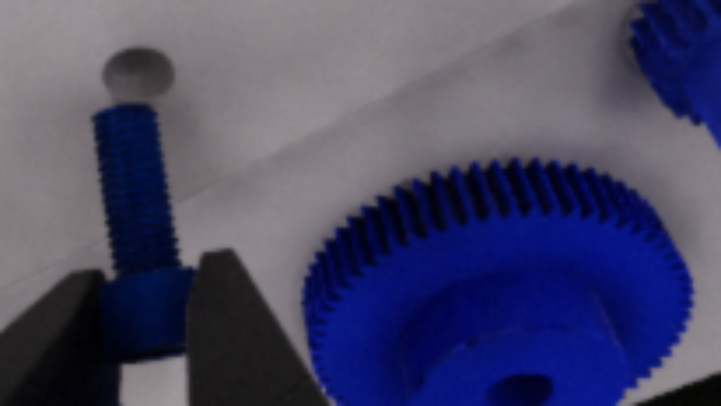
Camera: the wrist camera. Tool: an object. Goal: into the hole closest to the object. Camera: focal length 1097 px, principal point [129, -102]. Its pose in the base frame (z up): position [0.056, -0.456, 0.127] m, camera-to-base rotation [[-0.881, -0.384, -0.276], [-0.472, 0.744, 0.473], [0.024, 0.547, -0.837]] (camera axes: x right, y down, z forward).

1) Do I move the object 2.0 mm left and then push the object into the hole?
No. That move goes the wrong way. Tilt the object's tail end 7 degrees left and 27 degrees towards the camera, pivoting on its leading end. Move the object 2.0 mm right. Then push it straight in.
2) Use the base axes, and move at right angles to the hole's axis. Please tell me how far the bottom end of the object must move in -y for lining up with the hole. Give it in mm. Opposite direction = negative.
1.2
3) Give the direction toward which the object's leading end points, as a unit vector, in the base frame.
[0.33, -0.34, -0.88]
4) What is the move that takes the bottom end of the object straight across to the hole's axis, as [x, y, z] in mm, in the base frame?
[-1.7, -1.2, 0.0]
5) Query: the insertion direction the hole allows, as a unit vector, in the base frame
[0.00, 0.00, -1.00]
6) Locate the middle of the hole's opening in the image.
[138, 76]
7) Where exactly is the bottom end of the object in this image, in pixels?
[124, 114]
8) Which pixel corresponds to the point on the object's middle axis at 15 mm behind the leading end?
[143, 235]
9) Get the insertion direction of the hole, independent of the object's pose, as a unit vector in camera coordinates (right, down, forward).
[-0.02, -0.55, 0.84]
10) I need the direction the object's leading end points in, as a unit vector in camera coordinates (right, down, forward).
[-0.15, -0.86, 0.49]
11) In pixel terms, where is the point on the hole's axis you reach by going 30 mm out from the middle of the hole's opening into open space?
[147, 268]
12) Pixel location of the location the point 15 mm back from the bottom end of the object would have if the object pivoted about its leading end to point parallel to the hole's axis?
[126, 208]
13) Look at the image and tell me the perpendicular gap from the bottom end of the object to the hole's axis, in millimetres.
2.0
